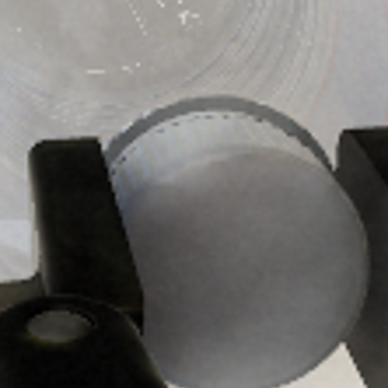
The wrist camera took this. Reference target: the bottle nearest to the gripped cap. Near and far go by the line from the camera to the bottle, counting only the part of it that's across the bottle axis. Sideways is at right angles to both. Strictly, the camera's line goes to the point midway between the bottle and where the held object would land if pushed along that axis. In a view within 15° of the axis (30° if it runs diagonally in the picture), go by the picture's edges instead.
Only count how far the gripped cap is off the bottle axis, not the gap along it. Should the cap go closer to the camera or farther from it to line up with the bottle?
Farther
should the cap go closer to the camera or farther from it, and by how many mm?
farther from the camera, 1.9 mm
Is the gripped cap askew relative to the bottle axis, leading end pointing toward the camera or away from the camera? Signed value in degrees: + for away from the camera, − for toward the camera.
-1
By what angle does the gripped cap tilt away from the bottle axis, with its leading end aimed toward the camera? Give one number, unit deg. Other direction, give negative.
1
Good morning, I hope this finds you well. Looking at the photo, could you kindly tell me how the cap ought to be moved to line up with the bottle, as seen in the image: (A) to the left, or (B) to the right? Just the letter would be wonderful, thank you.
B
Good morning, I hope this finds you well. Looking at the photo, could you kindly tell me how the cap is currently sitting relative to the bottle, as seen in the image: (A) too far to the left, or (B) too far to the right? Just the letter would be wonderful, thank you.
A
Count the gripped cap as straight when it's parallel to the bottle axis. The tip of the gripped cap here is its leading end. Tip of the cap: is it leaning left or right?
Left.
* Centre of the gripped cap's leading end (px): (208, 221)
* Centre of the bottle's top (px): (204, 192)
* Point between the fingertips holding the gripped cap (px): (212, 218)
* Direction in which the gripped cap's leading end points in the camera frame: [0.01, -0.28, 0.96]
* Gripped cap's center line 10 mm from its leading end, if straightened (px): (220, 253)
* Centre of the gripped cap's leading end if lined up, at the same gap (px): (221, 234)
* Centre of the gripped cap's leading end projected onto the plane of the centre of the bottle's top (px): (191, 180)
